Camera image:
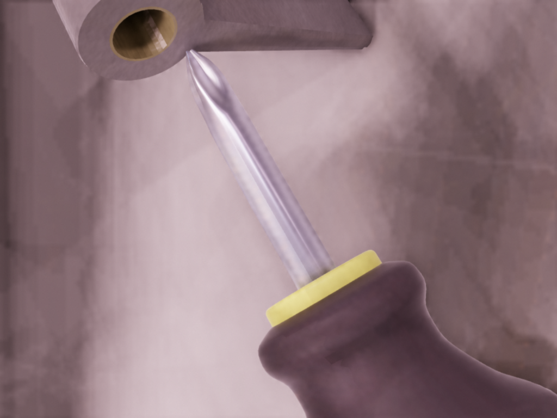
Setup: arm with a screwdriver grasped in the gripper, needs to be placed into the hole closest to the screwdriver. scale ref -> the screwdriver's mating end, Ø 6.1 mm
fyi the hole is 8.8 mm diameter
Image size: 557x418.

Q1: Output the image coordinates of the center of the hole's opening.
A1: (144, 35)
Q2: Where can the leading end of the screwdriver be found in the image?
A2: (189, 52)
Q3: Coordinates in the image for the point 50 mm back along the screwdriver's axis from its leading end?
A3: (360, 356)
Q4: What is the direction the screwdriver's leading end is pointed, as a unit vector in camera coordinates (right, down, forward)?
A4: [-0.48, -0.85, 0.19]
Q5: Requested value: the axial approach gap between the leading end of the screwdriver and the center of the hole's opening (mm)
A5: 0.8 mm
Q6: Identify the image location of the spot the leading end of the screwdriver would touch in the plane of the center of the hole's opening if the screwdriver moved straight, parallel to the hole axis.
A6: (187, 48)
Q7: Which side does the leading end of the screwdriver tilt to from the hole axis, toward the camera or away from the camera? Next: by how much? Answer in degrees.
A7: toward, 3.3 degrees
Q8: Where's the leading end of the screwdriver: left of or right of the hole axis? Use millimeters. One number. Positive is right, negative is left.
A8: 4.4
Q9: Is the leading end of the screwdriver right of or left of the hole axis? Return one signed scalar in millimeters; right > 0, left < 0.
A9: 4.4
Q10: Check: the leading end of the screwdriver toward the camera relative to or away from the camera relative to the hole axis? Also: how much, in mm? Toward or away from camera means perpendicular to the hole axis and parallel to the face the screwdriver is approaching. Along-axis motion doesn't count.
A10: away, 6.7 mm
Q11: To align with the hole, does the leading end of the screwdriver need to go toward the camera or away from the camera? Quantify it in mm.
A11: toward, 6.7 mm
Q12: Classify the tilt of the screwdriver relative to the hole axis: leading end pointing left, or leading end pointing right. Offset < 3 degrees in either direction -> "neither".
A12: neither
